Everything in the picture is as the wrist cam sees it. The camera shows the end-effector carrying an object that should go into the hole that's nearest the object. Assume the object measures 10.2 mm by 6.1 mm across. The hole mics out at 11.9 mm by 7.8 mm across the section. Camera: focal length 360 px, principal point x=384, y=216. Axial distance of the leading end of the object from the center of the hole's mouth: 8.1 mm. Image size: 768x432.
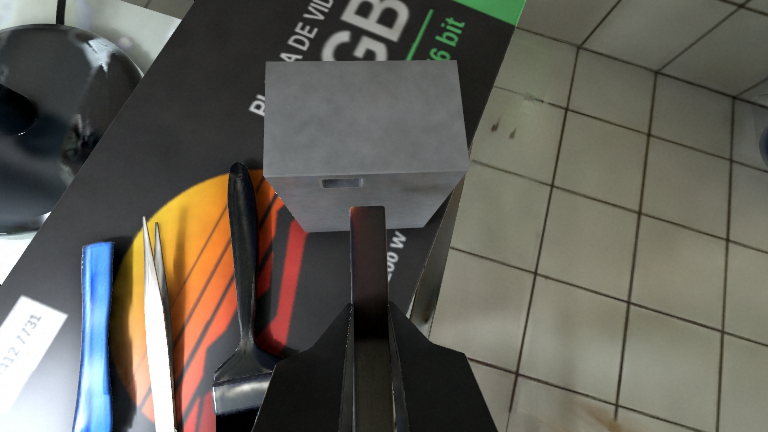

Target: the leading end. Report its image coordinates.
x=367, y=208

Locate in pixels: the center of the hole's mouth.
x=342, y=183

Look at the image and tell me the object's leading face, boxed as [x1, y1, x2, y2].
[349, 204, 385, 211]

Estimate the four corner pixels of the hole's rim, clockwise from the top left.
x=321, y=179, x=362, y=178, x=362, y=186, x=323, y=188

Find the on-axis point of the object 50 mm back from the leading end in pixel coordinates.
x=373, y=393

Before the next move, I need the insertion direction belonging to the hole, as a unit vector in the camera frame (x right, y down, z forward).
[-0.06, -0.97, 0.24]

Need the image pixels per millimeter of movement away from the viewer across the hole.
1.1

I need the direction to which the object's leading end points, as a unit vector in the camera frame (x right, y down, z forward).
[-0.04, -0.97, 0.24]

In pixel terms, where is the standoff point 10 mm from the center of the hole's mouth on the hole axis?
x=343, y=215

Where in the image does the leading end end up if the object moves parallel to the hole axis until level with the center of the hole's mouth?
x=366, y=181

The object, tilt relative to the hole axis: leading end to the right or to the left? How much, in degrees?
Right, 1 degree

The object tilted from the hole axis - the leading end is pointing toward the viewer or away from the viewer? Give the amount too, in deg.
0 degrees

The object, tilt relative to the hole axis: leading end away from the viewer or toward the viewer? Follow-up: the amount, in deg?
0 degrees
